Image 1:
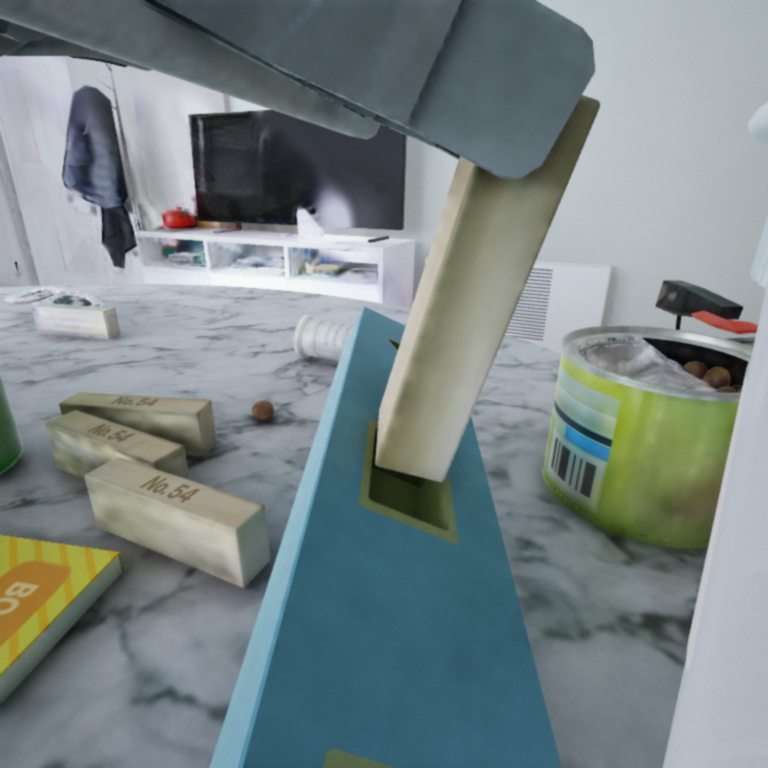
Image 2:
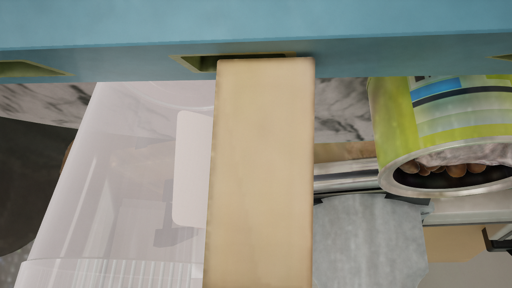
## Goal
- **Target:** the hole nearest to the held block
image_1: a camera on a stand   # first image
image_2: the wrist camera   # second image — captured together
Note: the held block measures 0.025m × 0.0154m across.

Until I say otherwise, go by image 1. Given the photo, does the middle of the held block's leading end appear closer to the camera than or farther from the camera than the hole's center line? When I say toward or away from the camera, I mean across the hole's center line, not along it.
farther
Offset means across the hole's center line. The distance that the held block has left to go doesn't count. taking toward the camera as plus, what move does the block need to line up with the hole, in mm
+8.0 mm
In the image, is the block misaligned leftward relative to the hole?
Yes
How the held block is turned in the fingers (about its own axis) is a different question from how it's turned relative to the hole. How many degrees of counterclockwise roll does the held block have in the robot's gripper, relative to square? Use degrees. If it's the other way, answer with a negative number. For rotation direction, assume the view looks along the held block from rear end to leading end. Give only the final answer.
9
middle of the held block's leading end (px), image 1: [407, 443]
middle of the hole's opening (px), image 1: [408, 474]
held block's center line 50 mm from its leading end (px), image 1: [484, 232]
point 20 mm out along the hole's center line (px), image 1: [452, 402]
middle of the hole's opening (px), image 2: [237, 63]
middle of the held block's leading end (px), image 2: [268, 69]
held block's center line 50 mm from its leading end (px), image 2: [261, 260]
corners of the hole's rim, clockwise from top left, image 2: [179, 56], [285, 53], [288, 69], [200, 71]
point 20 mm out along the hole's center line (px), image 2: [237, 134]
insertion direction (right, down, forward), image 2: [0.01, -1.00, 0.00]
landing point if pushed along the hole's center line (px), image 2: [268, 61]
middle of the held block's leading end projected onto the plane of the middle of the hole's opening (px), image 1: [404, 450]
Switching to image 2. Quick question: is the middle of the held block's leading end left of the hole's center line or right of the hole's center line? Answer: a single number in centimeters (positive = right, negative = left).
0.84
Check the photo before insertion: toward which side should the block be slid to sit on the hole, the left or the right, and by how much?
The left, 8.4 mm
